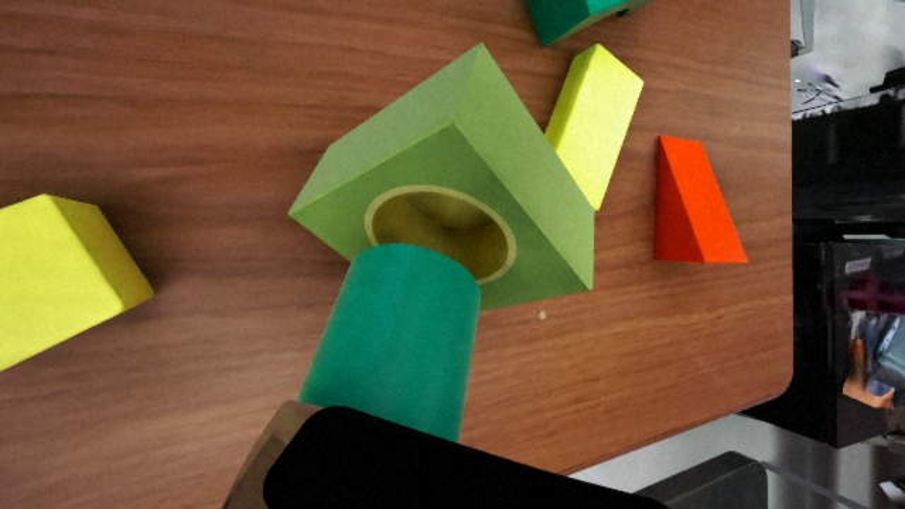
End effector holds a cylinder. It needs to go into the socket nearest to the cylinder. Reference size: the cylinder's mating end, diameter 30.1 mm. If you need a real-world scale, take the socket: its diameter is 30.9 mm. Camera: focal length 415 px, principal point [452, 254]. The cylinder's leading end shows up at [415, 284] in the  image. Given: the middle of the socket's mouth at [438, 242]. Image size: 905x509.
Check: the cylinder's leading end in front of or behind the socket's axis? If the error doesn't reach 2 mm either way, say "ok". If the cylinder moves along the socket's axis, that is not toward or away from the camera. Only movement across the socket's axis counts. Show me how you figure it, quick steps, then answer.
Leading end at [415, 284], socket at [438, 242]
Gap along the axis ≈ 7.8 mm
Pushed straight in, it lands at [424, 256]
Its miss has a component of 18.0 px away from the viewer
Scale that way ≈ 2.55 px/mm
Offset = 18.0 / 2.55 = 7.1 mm
Answer: Behind

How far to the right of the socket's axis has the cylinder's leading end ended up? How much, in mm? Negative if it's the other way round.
-2.1
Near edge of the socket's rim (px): [454, 196]
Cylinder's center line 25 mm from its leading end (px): [384, 393]
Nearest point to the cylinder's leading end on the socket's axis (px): [430, 270]
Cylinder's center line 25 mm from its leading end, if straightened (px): [380, 393]
